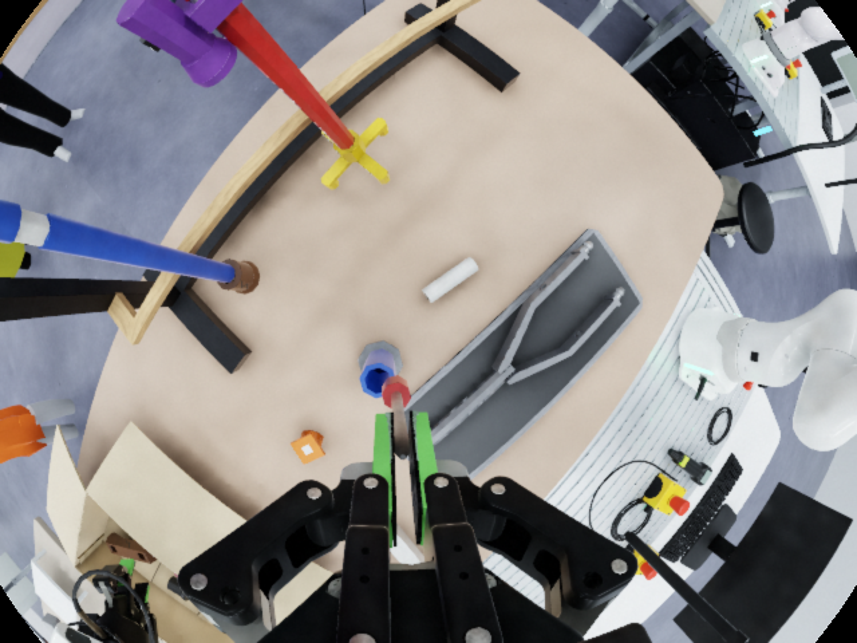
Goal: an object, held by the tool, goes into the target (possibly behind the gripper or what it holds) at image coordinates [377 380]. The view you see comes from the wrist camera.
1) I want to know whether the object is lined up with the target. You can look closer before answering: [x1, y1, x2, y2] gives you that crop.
[350, 310, 490, 450]
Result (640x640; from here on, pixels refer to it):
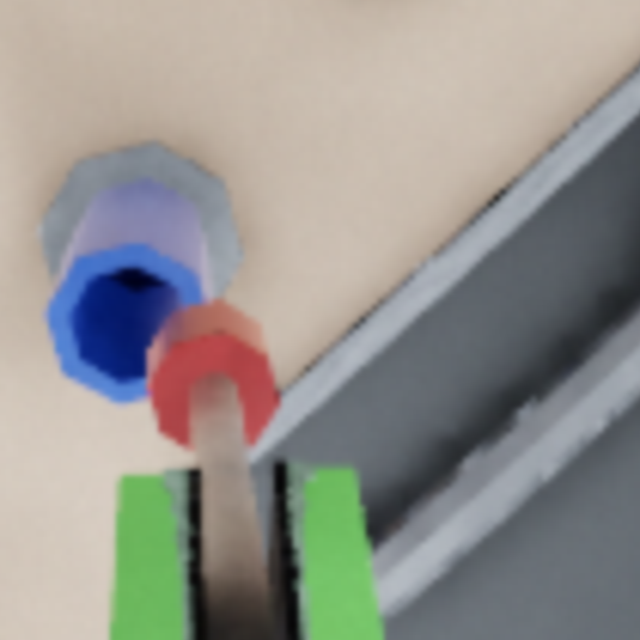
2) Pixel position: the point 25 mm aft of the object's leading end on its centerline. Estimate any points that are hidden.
[215, 404]
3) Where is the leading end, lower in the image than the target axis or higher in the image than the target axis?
higher
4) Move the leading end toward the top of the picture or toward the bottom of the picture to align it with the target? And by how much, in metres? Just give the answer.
down, 0.007 m
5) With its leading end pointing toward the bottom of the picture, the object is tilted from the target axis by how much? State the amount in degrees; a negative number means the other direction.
0
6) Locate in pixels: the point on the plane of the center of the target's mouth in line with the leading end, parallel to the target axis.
[205, 286]
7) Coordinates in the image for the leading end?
[210, 358]
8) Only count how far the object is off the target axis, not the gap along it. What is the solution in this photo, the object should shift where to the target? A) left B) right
A
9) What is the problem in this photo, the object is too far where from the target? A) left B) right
B
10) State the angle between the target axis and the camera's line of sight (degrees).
14 deg
